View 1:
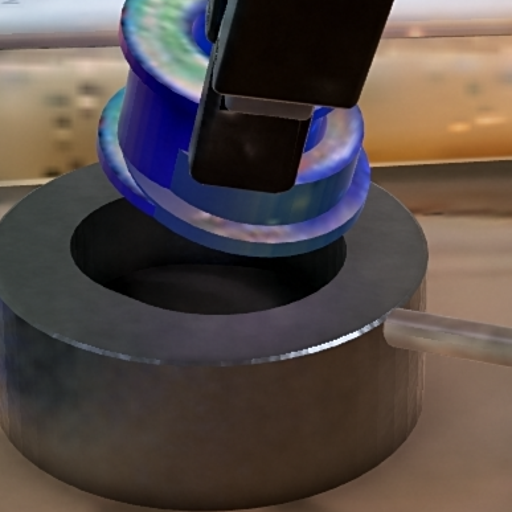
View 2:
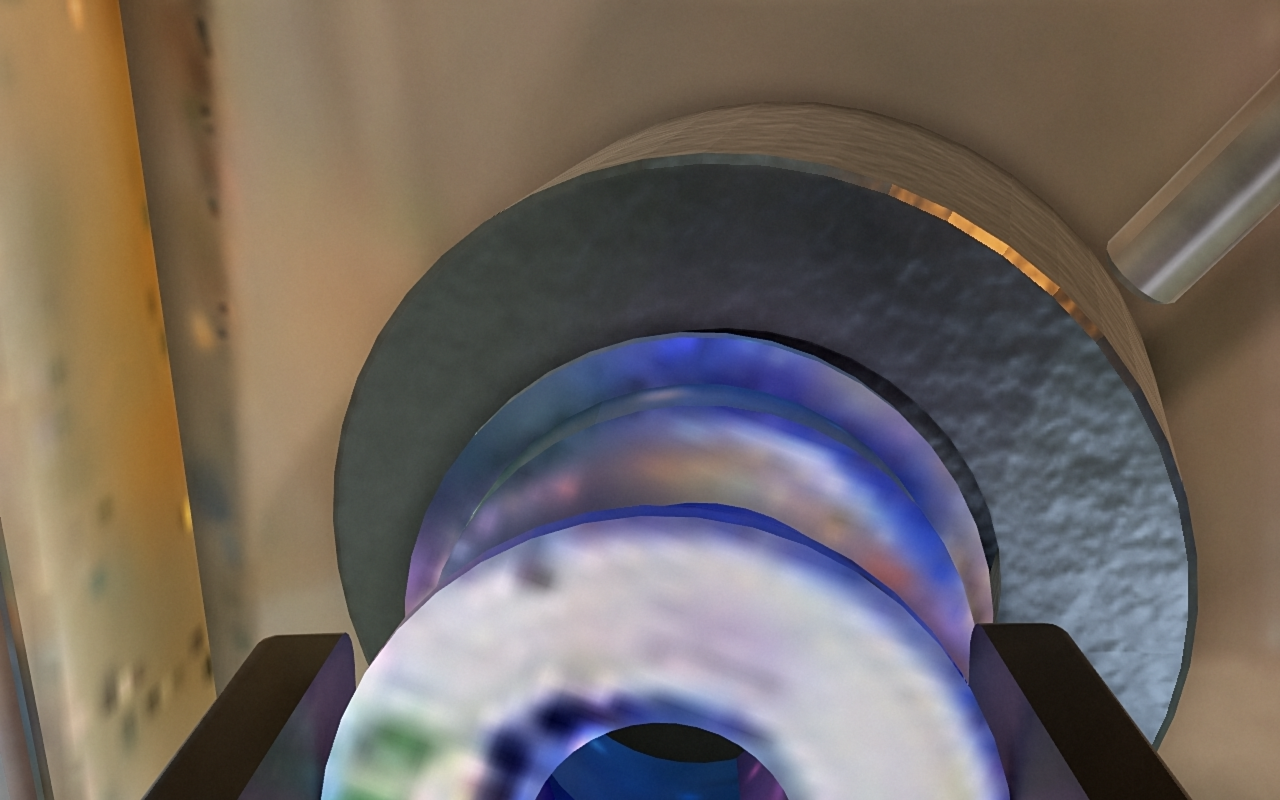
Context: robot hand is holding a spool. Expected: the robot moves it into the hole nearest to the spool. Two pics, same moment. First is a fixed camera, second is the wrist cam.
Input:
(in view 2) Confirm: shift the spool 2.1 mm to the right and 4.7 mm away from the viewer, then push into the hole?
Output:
No. Swing the spool's back end 7.1° to the left and 15.9° away from the viewer, pivoting on its leading end. Then make that move, and slide it straight in.
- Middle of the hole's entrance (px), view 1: (207, 247)
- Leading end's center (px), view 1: (230, 167)
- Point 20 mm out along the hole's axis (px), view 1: (206, 165)
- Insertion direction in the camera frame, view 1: [0.00, 0.87, 0.50]
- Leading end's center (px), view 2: (686, 637)
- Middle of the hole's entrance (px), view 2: (729, 590)
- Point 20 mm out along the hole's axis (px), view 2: (689, 687)
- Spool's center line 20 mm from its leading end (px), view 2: (683, 716)
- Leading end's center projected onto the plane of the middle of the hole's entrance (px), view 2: (726, 548)
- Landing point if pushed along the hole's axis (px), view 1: (231, 246)
